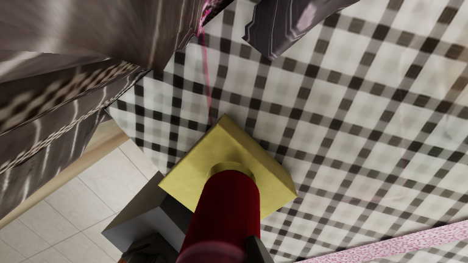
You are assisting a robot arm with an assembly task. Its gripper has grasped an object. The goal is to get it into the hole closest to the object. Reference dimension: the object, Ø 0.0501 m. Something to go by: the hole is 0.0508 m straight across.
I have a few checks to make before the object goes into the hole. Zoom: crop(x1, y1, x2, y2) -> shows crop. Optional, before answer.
crop(160, 103, 320, 263)
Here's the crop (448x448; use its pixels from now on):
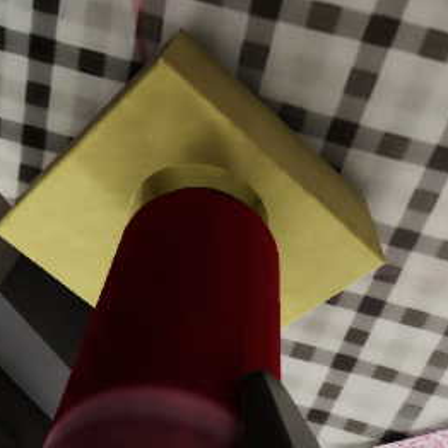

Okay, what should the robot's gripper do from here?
Swing the object's tail end 8.5° further from the camera, pivoting on its leading end. Move the object 3 mm to the left and 2 mm further from the camera. Then guide it straight in.

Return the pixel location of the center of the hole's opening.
(197, 225)

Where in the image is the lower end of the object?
(200, 248)

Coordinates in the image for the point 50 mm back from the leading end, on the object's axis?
(178, 376)

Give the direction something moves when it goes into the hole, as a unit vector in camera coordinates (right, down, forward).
[0.12, -0.36, 0.92]

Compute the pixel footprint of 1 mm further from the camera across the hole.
2.3

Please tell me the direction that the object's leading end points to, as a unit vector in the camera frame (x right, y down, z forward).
[0.09, -0.22, 0.97]

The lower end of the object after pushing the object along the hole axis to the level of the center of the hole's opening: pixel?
(205, 221)

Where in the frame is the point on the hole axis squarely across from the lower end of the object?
(191, 252)
